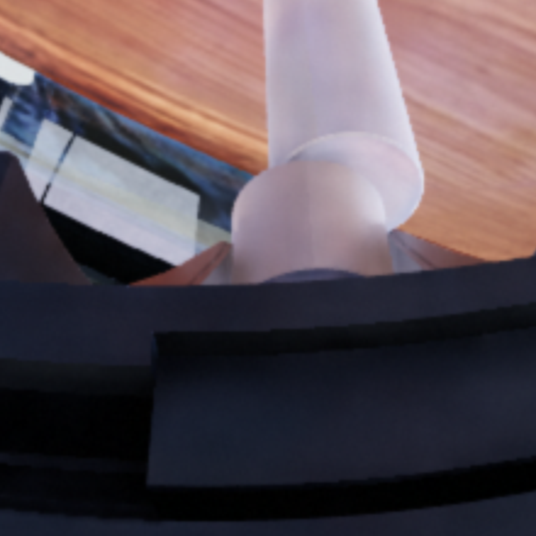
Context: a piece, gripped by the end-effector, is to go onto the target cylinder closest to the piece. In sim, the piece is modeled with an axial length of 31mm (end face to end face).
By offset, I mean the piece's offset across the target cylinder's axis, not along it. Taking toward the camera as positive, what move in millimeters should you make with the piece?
3.5 mm
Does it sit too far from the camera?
Yes.
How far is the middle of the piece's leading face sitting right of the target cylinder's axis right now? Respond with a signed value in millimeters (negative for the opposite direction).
-8.1
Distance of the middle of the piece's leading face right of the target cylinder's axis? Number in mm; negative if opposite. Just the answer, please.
-8.1
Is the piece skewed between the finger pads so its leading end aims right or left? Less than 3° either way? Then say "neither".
neither
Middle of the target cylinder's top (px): (347, 193)
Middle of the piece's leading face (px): (308, 216)
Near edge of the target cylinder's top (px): (343, 134)
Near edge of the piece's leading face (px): (301, 157)
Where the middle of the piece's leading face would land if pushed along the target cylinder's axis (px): (307, 209)
